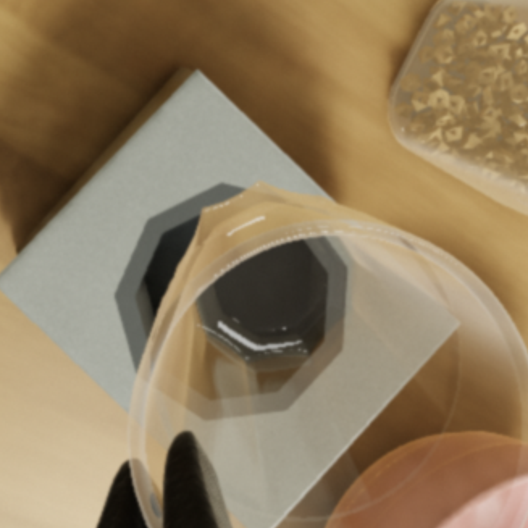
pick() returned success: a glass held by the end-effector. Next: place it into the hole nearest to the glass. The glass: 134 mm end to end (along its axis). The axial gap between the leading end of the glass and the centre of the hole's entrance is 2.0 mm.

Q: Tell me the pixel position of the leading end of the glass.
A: (268, 271)

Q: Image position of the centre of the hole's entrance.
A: (233, 302)

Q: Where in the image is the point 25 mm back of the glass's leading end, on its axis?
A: (275, 288)

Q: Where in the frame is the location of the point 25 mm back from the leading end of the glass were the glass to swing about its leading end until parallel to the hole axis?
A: (275, 288)

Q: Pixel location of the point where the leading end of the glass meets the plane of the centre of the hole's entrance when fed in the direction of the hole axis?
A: (268, 269)

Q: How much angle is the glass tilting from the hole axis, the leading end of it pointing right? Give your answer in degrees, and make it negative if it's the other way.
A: 0

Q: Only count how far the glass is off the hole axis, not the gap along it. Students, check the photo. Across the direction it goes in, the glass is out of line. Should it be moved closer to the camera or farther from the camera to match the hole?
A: Farther

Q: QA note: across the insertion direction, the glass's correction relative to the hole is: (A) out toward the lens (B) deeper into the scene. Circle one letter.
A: B
